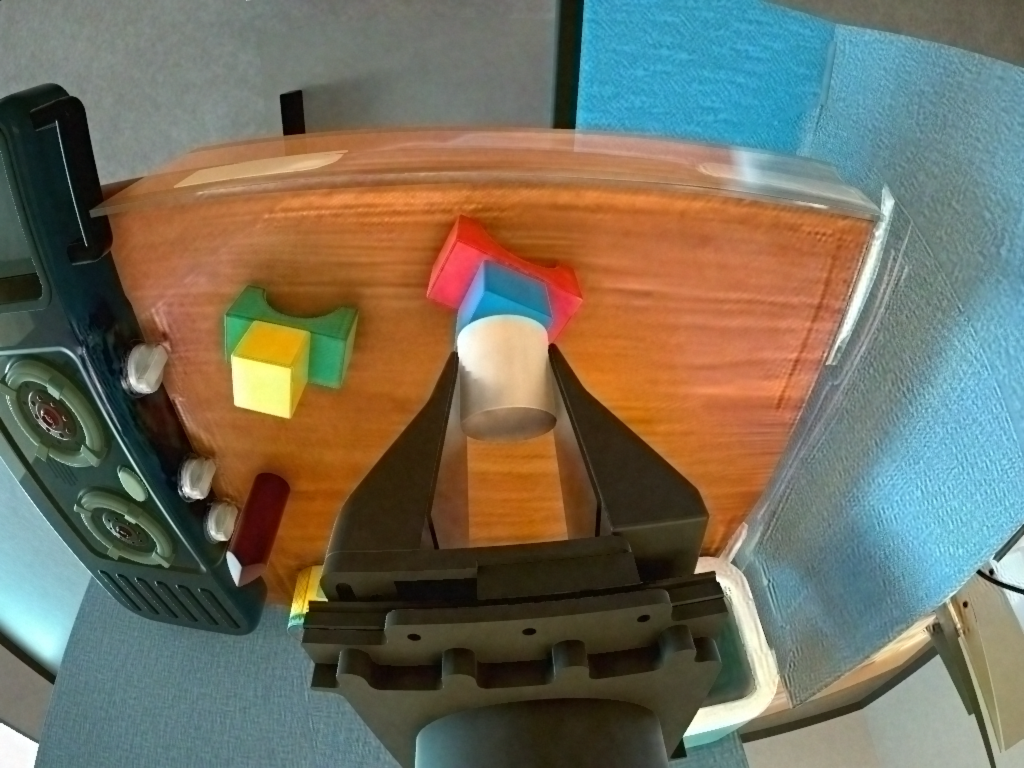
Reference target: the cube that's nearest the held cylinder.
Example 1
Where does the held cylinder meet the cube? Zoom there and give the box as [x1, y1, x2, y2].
[290, 110, 660, 480]
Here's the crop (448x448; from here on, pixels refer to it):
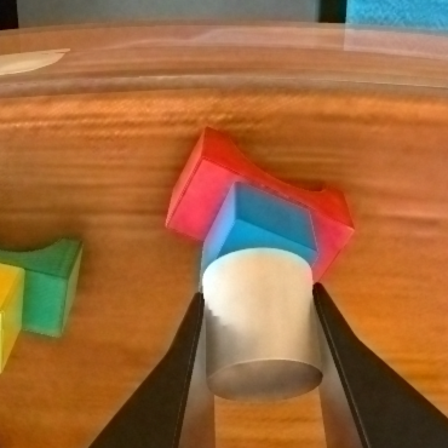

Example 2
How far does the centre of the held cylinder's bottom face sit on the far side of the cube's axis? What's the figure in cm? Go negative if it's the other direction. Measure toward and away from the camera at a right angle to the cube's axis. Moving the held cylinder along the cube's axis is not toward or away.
-1.6

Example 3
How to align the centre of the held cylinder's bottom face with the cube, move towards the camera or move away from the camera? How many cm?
Away, 1.6 cm

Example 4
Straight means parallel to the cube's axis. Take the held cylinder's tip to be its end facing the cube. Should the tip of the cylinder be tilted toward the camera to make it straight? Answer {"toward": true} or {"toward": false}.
{"toward": false}

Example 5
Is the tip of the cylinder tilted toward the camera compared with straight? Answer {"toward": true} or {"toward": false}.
{"toward": true}

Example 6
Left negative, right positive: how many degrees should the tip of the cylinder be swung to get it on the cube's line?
1.6°

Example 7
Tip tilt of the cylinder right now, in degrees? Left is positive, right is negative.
+1.6°

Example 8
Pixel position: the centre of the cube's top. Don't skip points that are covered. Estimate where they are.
(258, 272)

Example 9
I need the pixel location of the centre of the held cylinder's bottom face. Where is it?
(257, 276)

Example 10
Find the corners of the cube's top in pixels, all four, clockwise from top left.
(236, 217), (321, 252), (278, 322), (197, 292)

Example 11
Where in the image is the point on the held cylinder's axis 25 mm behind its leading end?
(263, 364)

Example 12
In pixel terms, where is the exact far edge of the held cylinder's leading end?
(257, 302)

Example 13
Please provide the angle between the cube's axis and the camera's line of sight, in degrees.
32.5 degrees

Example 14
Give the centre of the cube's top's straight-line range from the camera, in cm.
19.8 cm

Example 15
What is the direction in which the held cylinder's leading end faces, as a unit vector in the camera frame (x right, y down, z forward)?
[-0.07, -0.90, 0.43]

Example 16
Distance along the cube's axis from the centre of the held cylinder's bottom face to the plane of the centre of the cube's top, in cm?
2.8 cm

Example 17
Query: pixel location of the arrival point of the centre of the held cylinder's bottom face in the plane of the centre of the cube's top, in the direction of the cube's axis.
(255, 226)
